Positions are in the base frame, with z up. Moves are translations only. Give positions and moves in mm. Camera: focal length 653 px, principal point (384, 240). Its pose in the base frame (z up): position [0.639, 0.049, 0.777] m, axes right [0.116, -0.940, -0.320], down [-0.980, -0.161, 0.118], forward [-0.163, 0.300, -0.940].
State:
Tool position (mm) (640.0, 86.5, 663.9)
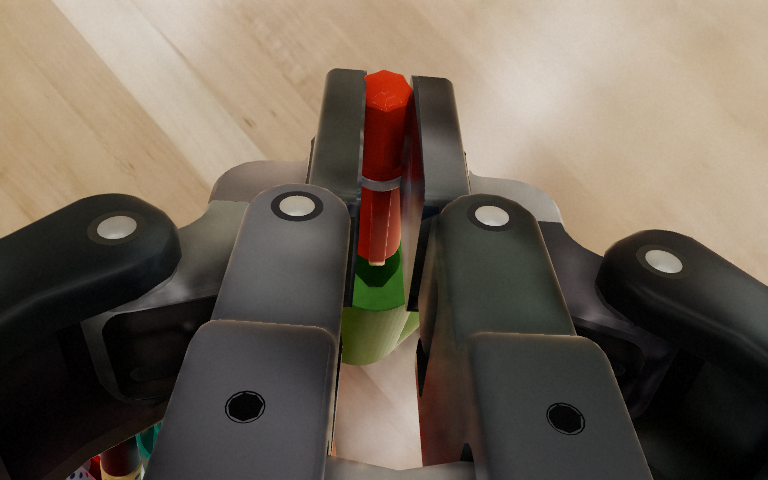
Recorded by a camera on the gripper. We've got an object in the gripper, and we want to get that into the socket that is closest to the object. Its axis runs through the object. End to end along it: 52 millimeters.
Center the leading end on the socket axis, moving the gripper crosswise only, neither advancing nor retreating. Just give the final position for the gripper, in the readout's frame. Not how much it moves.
(643.5, 86.1, 660.8)
